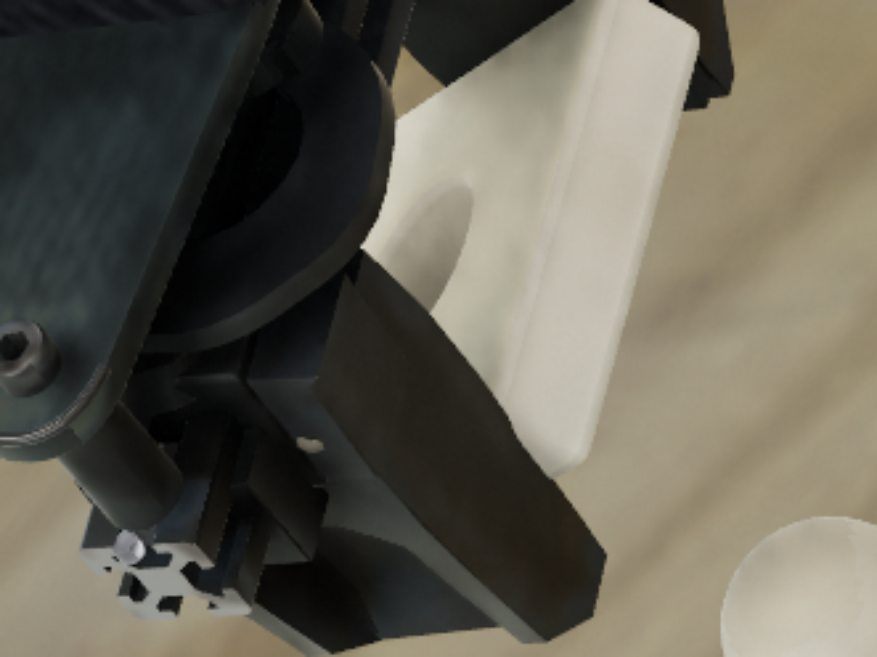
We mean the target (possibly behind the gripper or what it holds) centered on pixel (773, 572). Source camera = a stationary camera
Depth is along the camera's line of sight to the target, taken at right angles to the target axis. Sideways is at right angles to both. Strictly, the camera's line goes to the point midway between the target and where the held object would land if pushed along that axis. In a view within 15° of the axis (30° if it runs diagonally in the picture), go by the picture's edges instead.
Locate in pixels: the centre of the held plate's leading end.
[506, 328]
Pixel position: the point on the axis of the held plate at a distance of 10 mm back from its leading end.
[410, 276]
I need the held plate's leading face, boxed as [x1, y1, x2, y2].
[309, 27, 709, 621]
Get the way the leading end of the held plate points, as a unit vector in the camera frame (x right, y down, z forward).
[0.80, 0.44, 0.40]
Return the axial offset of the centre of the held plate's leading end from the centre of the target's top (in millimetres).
36.3 mm
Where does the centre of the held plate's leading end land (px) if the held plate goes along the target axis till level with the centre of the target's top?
[735, 546]
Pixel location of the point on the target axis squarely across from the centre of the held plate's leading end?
[544, 353]
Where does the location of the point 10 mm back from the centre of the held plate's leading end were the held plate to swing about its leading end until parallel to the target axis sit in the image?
[439, 264]
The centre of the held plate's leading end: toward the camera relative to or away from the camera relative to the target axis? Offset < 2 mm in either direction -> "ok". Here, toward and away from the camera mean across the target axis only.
away
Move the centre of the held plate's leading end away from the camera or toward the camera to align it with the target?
toward
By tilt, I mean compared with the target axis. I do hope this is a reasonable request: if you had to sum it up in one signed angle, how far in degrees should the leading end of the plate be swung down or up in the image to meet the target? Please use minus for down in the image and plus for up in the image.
-14°
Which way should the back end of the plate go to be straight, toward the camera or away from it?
Toward the camera, by 16°.
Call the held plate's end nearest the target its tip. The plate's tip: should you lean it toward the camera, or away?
away
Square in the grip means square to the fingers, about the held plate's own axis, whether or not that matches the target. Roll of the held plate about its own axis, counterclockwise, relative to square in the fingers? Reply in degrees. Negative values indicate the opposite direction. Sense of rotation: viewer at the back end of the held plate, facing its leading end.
-3
